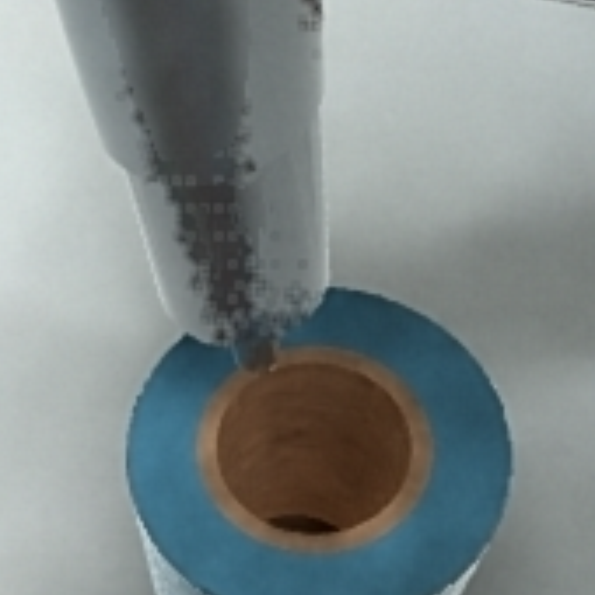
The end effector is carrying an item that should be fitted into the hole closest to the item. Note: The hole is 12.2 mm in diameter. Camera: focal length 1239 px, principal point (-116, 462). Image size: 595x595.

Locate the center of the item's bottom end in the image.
(257, 362)
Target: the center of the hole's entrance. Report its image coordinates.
(311, 446)
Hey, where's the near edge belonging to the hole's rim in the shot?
(306, 534)
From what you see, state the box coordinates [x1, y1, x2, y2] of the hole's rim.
[216, 362, 412, 534]
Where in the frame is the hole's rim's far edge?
(316, 362)
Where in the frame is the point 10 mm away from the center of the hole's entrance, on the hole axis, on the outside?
(319, 383)
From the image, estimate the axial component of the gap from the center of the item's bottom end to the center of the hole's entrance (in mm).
5.7 mm
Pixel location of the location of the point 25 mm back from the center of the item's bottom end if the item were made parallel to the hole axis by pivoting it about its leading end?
(260, 125)
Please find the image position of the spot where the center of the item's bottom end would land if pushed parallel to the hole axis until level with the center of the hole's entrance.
(257, 399)
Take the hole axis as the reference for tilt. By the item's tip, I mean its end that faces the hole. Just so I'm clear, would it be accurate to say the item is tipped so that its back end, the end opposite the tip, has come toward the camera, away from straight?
No
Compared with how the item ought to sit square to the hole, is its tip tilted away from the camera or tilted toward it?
Toward it
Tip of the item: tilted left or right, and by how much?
Right by 5°
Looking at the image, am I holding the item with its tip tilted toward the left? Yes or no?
No
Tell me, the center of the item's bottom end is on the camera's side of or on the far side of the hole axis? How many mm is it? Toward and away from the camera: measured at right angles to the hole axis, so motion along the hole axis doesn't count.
far side, 3.2 mm
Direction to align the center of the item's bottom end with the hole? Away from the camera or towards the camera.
towards
